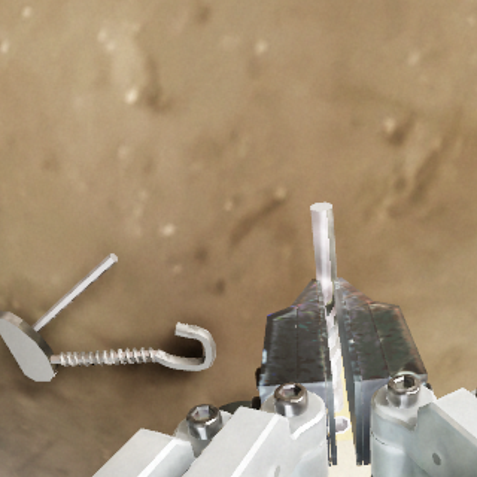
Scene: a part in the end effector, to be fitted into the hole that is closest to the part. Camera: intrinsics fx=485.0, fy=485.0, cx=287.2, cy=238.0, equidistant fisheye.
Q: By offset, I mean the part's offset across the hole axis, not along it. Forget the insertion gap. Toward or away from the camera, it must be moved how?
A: Away from the camera
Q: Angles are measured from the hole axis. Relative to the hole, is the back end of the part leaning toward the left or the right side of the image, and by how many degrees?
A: Toward the right side, 6 degrees
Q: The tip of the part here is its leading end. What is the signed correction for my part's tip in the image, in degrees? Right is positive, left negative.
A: 6°
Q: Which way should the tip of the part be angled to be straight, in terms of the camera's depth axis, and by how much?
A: Toward the camera, 3°
